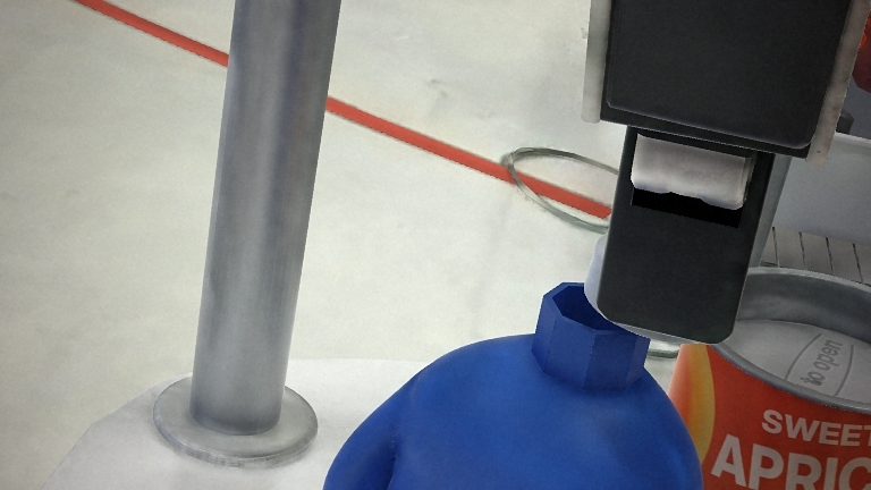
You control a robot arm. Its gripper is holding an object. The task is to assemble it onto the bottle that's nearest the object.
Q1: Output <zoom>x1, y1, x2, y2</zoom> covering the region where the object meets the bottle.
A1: <zoom>370, 90, 770, 490</zoom>
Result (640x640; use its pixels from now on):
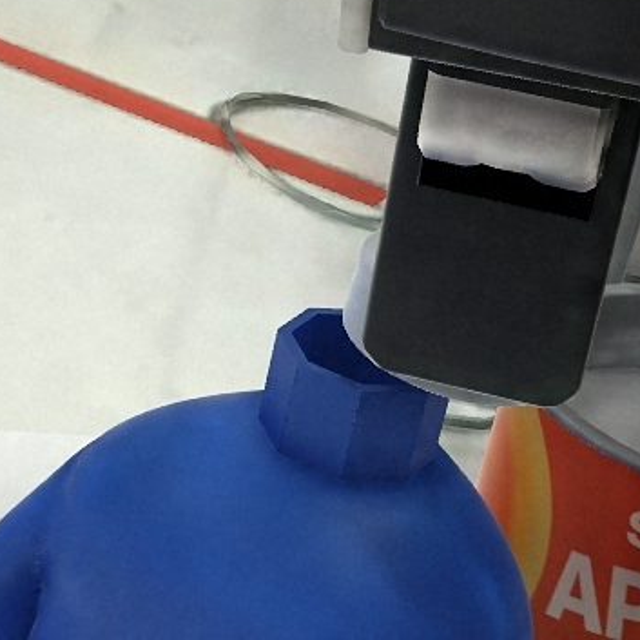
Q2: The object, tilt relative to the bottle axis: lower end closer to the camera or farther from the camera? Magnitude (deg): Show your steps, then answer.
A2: Lower end at (453, 347)
10 mm back along its center line: (479, 265)
If it were straight, that would be at (475, 263)
The difference has a component of 0.5 px closer to the camera
At about 3.82 px/mm, that's 0.5 / 3.82 = 0.1 mm
Its upper end leans asin(0.1 / 10) = 1° that way, so its lower end points farther from the camera
Answer: Farther, 1°
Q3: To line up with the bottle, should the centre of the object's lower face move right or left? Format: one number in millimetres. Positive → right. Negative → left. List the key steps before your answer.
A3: Lower end at (453, 347), bottle at (367, 348)
Gap along the axis ≈ 3.6 mm
Pushed straight on, it lands at (445, 376)
Its miss has a component of 82.3 px right
Scale that way ≈ 9.39 px/mm
Offset = 82.3 / 9.39 = 8.8 mm
Answer: -8.8
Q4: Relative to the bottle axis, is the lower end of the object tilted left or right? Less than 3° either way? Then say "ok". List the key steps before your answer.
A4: Lower end at (453, 347)
10 mm back along its center line: (479, 265)
If it were straight, that would be at (475, 263)
The difference has a component of 4.1 px right
At about 9.68 px/mm, that's 4.1 / 9.68 = 0.4 mm
Its upper end leans asin(0.4 / 10) = 2° that way, so its lower end points left
Answer: ok
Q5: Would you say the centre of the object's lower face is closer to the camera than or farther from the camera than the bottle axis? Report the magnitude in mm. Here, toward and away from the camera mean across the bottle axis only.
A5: Closer, 2.0 mm
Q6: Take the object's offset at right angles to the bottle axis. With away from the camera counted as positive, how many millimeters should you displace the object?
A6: 2.0 mm
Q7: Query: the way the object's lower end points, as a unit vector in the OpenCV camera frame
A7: [-0.21, 0.87, 0.44]
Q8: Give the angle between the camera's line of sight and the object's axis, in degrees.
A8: 64°
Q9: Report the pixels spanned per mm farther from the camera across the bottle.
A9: 4.1
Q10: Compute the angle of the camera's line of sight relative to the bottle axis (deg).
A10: 64°
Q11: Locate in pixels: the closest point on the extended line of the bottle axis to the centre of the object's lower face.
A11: (375, 319)
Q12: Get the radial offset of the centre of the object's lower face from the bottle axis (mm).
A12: 9.0 mm
